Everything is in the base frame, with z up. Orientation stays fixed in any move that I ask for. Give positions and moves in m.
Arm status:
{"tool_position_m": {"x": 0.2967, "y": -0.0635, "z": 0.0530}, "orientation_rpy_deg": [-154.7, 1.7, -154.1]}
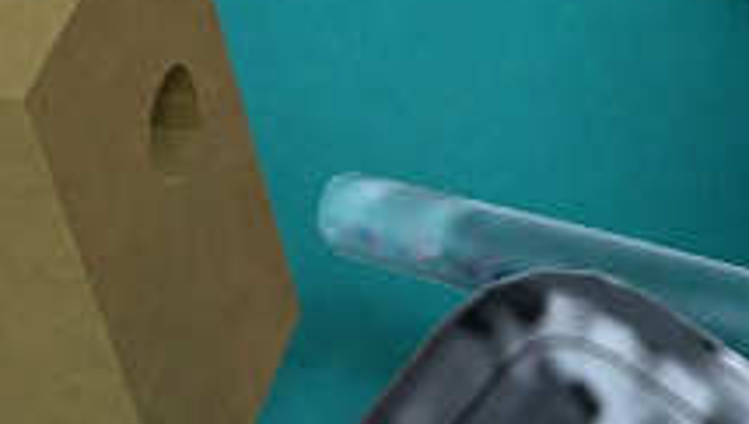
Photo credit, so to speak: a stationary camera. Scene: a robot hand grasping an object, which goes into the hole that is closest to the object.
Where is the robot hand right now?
{"x": 0.2967, "y": -0.0635, "z": 0.0530}

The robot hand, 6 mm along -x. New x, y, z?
{"x": 0.2907, "y": -0.0635, "z": 0.0530}
